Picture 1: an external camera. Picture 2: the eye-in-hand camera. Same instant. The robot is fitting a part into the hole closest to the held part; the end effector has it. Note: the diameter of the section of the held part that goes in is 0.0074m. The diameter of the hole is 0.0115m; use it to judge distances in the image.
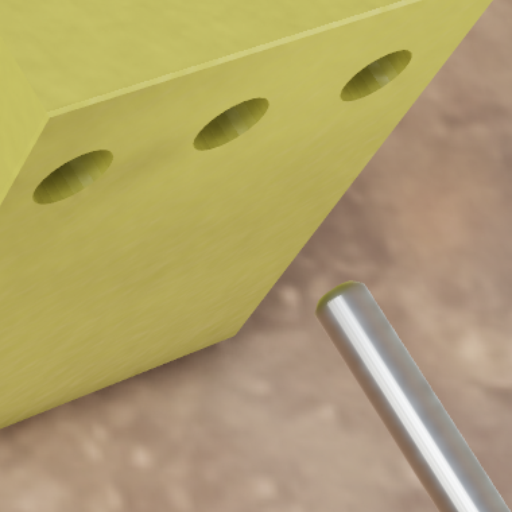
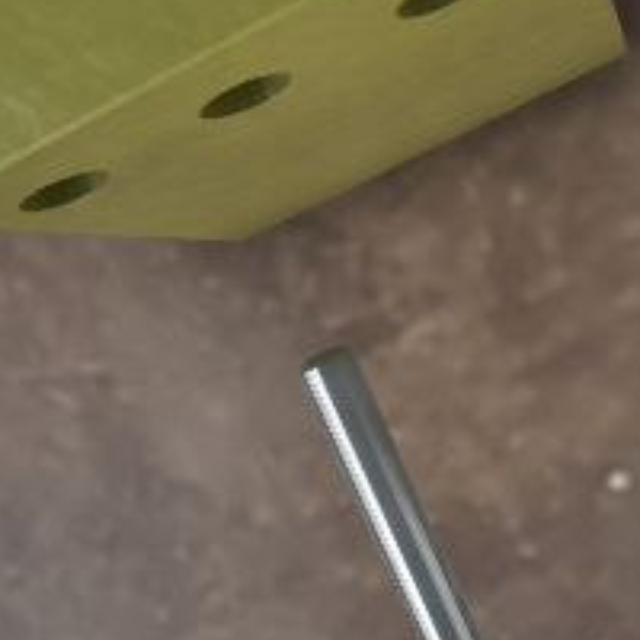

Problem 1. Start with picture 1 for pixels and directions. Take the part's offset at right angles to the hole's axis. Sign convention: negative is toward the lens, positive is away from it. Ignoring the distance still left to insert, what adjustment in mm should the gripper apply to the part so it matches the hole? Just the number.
5
